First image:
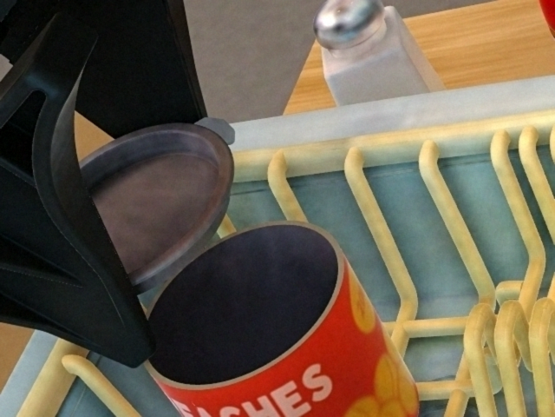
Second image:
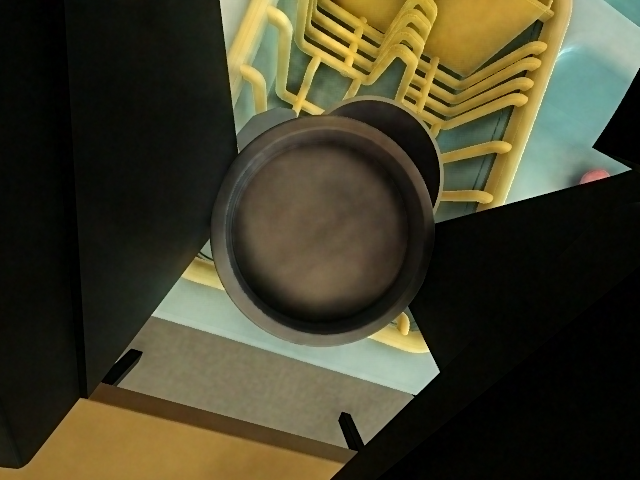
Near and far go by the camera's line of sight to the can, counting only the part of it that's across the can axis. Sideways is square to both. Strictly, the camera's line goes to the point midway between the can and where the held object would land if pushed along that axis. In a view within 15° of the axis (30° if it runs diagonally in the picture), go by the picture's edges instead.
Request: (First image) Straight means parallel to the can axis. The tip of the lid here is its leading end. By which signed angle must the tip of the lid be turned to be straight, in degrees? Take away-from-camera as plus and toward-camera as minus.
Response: -2°

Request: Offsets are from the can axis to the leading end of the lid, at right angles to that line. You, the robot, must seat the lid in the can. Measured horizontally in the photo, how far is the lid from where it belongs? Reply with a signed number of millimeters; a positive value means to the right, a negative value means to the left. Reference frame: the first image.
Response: -12.0 mm

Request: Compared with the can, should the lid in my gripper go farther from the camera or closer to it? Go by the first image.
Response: It should go closer to the camera.
